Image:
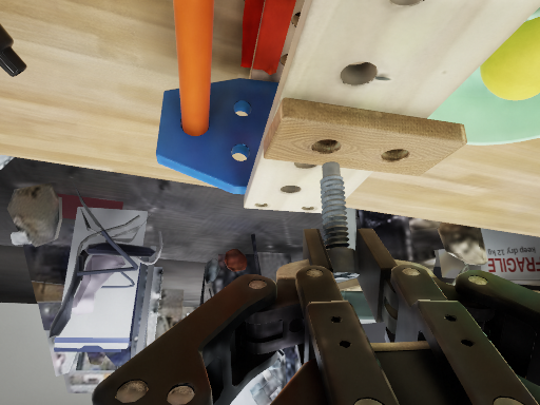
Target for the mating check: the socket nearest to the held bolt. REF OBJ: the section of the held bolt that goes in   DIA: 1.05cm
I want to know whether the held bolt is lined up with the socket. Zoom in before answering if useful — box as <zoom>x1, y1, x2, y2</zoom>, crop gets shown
<zoom>230, 100, 380, 250</zoom>
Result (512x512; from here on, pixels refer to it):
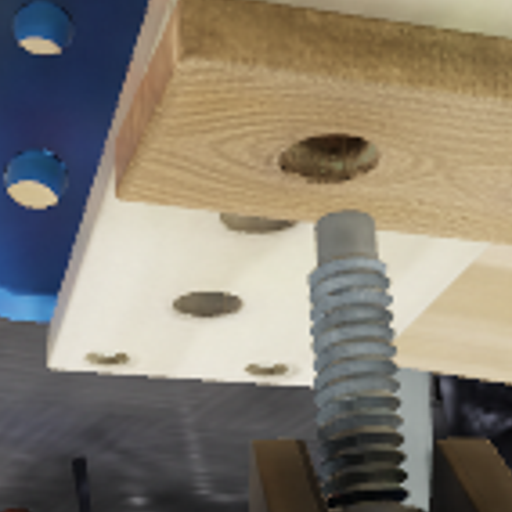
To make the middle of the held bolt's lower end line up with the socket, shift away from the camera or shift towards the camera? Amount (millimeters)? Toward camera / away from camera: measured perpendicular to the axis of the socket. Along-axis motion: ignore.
Towards, 1.3 mm
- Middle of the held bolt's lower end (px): (344, 221)
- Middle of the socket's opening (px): (329, 159)
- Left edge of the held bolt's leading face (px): (313, 224)
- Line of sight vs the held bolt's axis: 64°
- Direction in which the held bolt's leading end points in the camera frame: [-0.01, -0.94, 0.35]
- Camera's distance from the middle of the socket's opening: 18.9 cm
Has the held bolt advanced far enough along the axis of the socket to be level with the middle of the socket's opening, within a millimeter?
No
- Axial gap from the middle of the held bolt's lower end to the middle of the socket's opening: 9.0 mm
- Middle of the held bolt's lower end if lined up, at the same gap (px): (331, 218)
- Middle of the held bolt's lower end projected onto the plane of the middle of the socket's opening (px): (341, 163)
